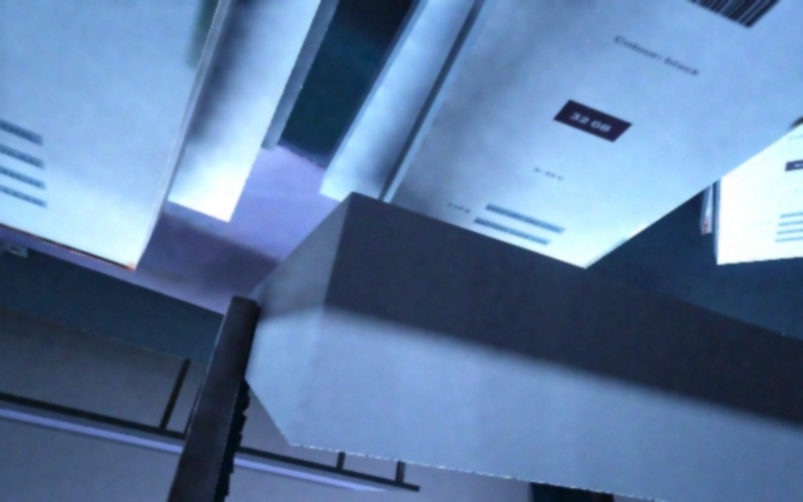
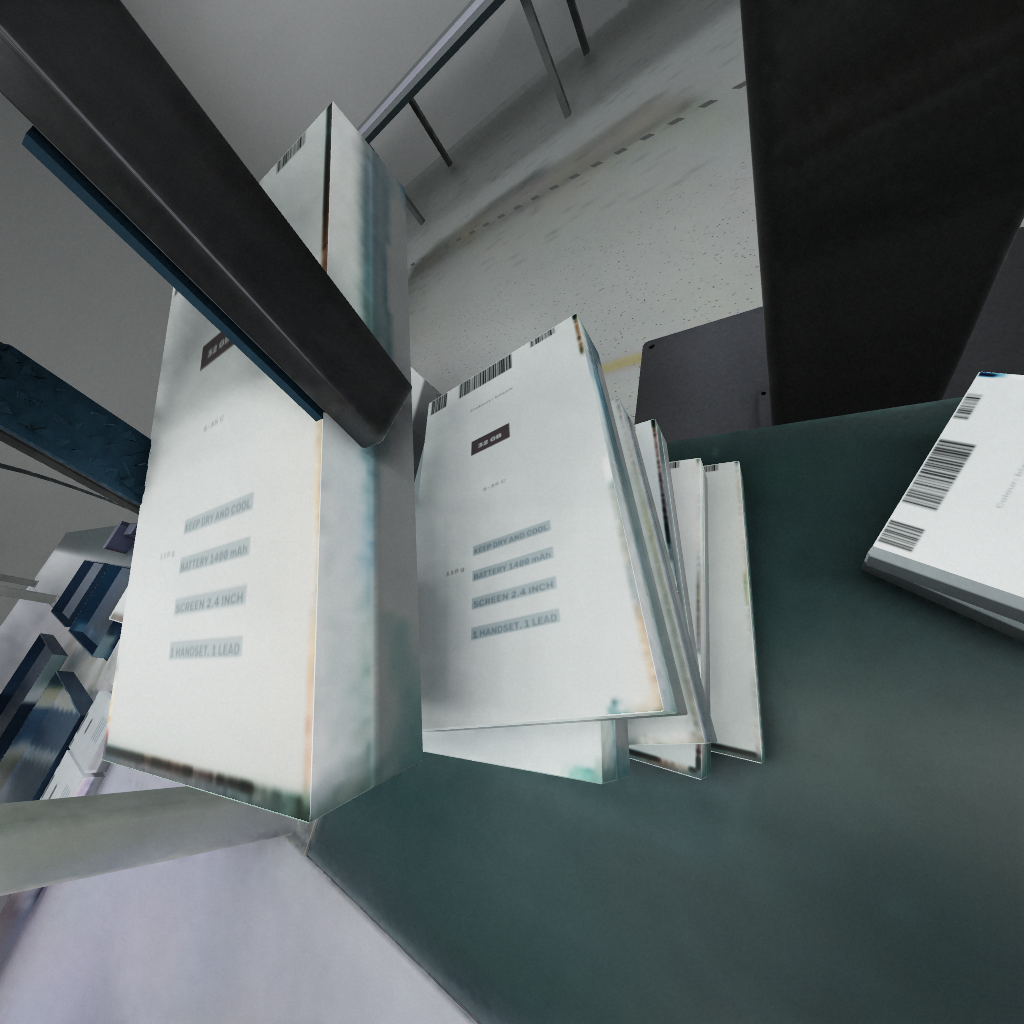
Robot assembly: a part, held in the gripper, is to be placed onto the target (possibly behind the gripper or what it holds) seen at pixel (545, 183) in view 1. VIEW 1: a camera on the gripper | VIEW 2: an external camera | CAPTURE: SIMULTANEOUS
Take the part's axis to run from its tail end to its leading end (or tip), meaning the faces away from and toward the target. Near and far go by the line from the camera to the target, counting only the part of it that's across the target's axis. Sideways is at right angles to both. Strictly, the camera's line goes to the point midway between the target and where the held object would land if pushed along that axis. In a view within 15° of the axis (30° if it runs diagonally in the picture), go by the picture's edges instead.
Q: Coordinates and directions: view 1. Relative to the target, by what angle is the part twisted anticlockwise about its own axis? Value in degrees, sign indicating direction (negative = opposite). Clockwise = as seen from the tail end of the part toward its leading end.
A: -7
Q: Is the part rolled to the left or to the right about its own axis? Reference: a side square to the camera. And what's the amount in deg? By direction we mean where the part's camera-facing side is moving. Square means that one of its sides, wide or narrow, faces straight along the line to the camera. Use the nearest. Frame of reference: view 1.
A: 23° right
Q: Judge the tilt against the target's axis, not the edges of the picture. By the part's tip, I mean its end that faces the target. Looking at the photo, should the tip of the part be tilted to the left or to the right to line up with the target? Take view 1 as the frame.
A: To the left.
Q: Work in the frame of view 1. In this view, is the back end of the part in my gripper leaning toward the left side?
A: Yes
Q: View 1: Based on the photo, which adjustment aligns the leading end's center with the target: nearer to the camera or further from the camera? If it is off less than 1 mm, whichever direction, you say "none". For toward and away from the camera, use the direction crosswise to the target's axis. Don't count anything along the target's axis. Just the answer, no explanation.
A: Further
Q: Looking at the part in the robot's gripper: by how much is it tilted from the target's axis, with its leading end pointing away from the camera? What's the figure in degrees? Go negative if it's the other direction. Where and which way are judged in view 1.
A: -16
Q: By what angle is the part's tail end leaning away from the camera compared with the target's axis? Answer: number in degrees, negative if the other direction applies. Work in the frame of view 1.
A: 16
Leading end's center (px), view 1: [428, 315]
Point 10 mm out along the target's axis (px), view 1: [546, 208]
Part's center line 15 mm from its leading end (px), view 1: [418, 371]
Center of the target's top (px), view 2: [496, 492]
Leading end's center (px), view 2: [306, 463]
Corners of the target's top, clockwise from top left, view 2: [427, 402], [577, 311], [666, 713], [389, 733]
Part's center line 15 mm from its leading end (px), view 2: [253, 448]
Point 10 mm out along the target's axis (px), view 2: [480, 479]
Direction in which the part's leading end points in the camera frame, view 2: [0.50, 0.16, 0.85]
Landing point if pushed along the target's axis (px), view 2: [431, 531]
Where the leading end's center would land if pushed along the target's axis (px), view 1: [447, 163]
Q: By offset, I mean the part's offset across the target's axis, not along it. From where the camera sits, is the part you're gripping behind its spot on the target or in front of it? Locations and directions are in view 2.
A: Behind
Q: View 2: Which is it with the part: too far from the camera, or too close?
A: Too far from the camera, 20 mm.
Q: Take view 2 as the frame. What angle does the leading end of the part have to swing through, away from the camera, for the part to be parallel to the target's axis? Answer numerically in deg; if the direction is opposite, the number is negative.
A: -12
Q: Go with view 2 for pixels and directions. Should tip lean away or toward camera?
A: toward
